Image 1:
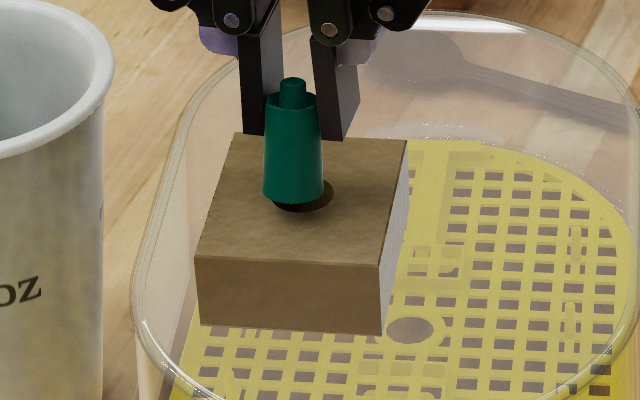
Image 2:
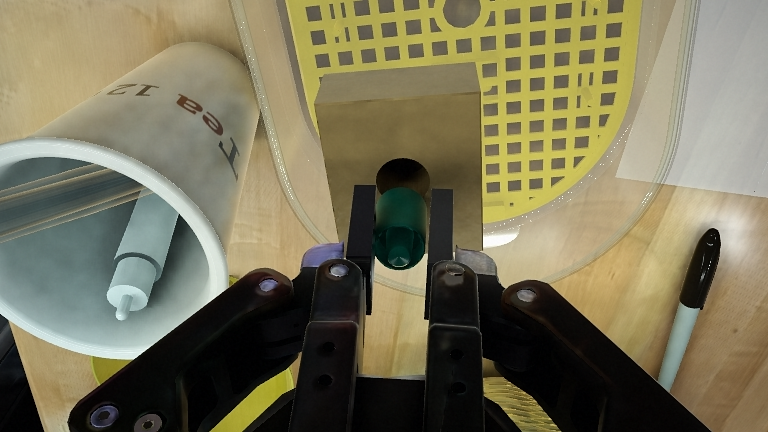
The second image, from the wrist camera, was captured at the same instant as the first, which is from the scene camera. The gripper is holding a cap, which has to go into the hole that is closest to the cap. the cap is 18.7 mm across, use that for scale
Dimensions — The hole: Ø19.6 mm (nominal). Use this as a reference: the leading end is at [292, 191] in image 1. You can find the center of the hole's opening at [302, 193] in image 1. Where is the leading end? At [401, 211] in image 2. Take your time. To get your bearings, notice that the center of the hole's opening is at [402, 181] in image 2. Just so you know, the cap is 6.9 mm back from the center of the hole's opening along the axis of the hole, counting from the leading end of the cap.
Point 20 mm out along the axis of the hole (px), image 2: [401, 212]
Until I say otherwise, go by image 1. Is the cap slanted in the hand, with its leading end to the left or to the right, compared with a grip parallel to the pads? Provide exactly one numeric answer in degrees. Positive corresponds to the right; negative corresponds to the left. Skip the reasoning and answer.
-1
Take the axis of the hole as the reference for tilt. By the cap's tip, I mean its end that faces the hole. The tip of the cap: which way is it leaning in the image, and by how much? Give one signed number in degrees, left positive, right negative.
4°
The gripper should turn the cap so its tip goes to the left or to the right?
So the tip goes to the right.
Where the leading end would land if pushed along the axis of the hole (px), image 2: [401, 200]
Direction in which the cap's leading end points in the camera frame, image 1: [-0.01, 0.91, 0.42]
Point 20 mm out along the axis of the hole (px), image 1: [298, 140]
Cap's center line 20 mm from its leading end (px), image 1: [293, 130]
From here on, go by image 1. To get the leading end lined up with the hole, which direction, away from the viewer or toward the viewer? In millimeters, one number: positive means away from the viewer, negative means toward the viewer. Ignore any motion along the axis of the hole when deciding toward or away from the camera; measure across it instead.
7.9
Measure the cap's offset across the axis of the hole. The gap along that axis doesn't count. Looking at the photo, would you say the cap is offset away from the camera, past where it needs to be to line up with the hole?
No
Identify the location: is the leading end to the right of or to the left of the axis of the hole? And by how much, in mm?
2.8 mm left
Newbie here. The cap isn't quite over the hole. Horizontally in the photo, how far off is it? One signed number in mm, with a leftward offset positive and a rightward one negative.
+2.8 mm
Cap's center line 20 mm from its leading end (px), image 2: [400, 234]
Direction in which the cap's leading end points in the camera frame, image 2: [0.04, -0.39, 0.92]
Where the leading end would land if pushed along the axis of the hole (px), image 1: [294, 209]
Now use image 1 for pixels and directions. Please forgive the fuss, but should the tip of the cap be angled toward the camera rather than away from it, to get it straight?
No
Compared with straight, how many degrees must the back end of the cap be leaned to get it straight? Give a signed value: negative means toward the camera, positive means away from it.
-11°
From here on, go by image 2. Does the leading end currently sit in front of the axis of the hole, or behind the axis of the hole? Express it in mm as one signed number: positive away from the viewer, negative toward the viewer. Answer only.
8.4
